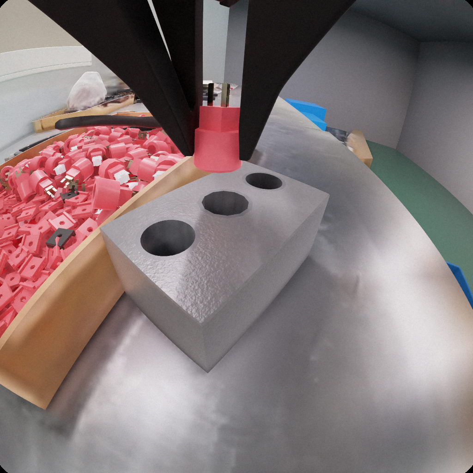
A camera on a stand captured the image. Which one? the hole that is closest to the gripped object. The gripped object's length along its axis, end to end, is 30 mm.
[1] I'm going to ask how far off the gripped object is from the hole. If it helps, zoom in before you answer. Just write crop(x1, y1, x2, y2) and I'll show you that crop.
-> crop(80, 80, 300, 300)
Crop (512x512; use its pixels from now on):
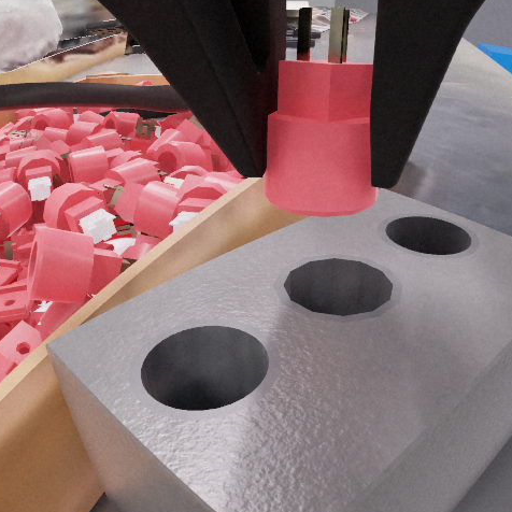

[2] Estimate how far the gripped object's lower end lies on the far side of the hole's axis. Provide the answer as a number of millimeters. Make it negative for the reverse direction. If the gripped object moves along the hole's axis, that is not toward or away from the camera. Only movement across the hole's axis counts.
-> +2.0

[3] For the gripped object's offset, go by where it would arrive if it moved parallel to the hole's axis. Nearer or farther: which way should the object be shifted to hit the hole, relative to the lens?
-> Nearer

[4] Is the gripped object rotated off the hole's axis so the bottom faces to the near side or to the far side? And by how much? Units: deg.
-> 5 degrees to the near side

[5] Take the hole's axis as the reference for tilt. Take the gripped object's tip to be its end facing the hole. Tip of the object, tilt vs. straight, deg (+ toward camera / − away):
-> 5°
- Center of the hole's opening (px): (338, 284)
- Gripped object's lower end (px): (320, 200)
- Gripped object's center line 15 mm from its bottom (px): (325, 104)
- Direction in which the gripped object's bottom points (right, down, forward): [-0.07, 0.82, 0.57]
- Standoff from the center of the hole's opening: 14.1 mm
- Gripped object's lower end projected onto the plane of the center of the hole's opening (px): (318, 277)
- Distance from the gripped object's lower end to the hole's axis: 4.0 mm
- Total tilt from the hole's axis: 5 degrees
